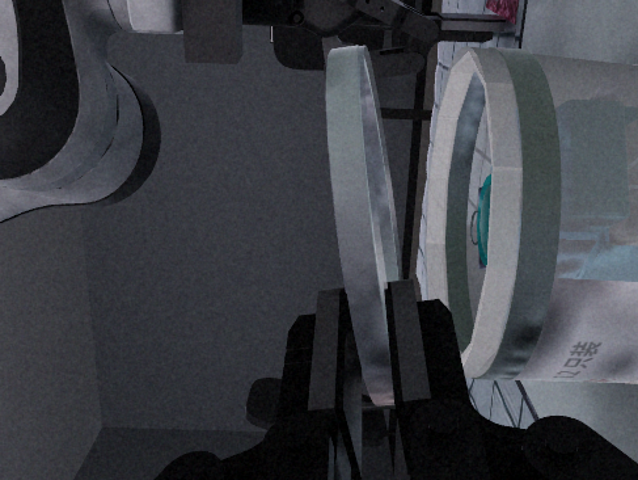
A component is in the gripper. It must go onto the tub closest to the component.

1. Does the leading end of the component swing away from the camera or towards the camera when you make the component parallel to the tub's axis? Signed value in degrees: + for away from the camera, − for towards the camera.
9

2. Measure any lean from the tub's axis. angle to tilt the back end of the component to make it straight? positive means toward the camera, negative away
+9°

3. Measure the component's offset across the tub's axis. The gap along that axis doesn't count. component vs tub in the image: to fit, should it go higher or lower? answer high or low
high

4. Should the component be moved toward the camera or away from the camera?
away from the camera

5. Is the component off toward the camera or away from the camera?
toward the camera

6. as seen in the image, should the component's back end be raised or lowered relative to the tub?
it should be raised.

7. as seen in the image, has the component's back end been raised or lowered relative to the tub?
it's been lowered.

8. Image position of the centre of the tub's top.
[452, 210]

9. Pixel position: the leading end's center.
[390, 225]

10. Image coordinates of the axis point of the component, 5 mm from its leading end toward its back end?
[373, 227]

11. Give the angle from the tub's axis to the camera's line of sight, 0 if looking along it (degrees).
79 degrees

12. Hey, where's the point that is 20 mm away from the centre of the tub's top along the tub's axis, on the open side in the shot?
[387, 208]

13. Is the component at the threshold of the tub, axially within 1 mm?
no

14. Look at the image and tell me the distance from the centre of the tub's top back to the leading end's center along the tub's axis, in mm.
19.9 mm

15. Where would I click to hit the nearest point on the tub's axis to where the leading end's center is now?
[387, 208]
